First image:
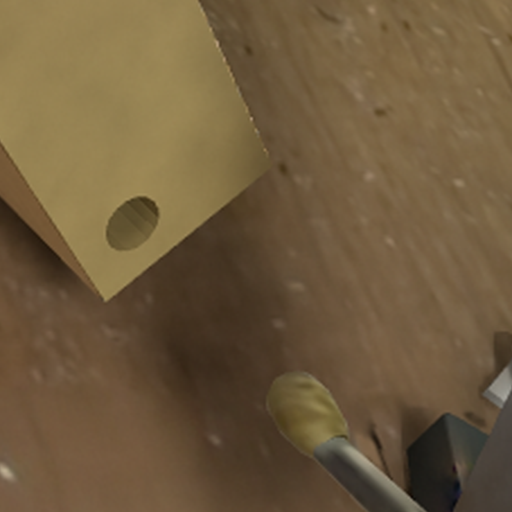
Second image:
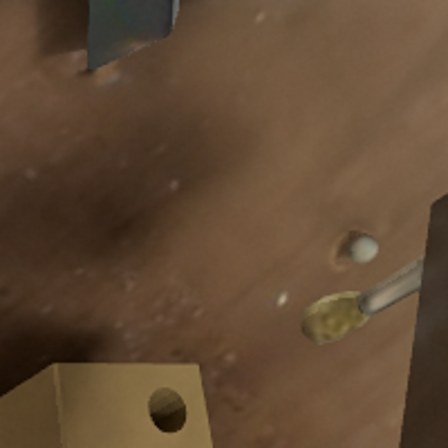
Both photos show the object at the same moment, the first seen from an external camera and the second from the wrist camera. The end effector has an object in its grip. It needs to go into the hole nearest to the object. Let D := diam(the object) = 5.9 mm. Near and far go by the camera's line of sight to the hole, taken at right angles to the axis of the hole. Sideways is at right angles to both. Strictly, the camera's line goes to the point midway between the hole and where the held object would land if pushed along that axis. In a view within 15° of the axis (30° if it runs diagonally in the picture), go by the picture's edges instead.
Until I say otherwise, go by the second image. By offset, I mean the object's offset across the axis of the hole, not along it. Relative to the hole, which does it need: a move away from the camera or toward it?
toward

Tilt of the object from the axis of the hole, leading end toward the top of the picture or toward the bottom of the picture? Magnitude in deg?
0°
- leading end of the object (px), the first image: (277, 383)
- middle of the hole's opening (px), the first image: (132, 224)
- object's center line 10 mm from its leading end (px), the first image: (342, 446)
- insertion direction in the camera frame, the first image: [-0.56, -0.55, 0.62]
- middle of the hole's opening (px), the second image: (167, 410)
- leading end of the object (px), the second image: (307, 331)
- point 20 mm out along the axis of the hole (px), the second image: (261, 356)
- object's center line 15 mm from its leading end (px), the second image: (387, 284)
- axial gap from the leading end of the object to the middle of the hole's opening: 28 mm
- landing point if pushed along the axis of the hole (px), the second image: (176, 407)
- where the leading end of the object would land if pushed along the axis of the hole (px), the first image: (122, 235)
